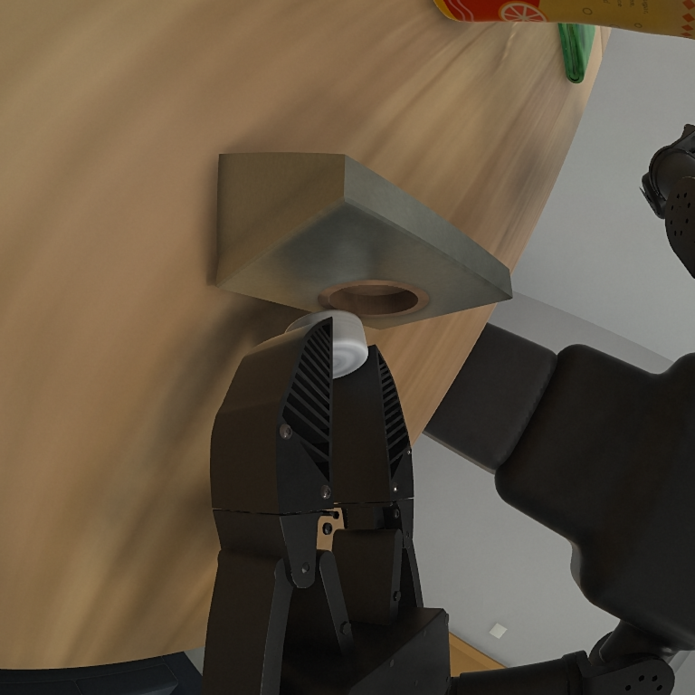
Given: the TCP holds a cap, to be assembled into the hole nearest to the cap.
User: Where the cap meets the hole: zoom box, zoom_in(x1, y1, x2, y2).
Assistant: zoom_in(170, 170, 490, 490)
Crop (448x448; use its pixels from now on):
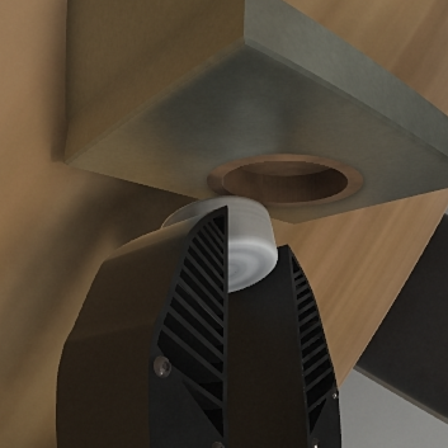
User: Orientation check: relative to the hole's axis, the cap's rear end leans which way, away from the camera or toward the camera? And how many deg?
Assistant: Toward, 17.8 degrees
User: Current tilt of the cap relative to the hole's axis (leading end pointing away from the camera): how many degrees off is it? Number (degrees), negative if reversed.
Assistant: 17.8
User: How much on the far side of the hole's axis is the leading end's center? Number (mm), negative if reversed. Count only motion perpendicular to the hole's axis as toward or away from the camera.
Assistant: 15.4
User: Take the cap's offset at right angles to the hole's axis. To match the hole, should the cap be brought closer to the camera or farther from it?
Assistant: Closer
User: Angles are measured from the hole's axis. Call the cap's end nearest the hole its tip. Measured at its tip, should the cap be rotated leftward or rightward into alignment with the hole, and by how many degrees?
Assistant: Rightward, 13.4°
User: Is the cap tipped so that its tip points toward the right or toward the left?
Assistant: Its tip points toward the left.
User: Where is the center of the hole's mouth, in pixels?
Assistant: (284, 184)
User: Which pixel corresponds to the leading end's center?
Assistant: (214, 229)
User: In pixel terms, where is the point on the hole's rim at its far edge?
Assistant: (280, 202)
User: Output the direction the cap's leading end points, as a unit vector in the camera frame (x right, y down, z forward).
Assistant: [-0.22, -0.85, 0.48]
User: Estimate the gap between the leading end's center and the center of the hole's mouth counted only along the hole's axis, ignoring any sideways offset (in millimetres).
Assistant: 8.3 mm
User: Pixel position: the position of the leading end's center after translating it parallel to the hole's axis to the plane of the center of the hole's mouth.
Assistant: (215, 200)
